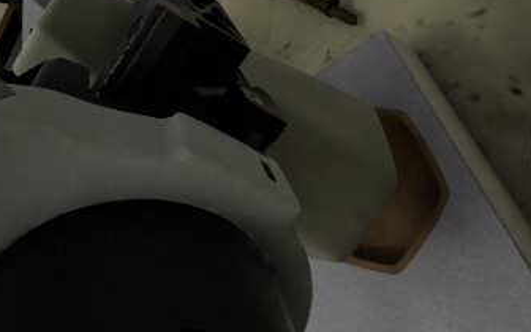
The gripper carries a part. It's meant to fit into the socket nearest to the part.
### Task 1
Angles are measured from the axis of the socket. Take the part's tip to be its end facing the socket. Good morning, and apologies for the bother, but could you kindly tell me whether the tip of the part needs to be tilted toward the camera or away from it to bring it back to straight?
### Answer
Away
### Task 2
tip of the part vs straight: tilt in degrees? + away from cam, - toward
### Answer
-15°
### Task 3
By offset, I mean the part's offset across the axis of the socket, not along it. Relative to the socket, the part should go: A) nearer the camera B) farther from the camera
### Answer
B
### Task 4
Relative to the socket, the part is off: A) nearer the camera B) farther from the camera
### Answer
A
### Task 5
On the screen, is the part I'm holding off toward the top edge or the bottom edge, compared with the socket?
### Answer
bottom
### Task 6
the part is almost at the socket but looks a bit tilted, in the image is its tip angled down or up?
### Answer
its tip is angled down.
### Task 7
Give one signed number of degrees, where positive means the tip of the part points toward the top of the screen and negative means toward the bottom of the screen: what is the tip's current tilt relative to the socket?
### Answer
-7
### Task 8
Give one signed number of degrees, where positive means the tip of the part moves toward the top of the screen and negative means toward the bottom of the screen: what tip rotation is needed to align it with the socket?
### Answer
7
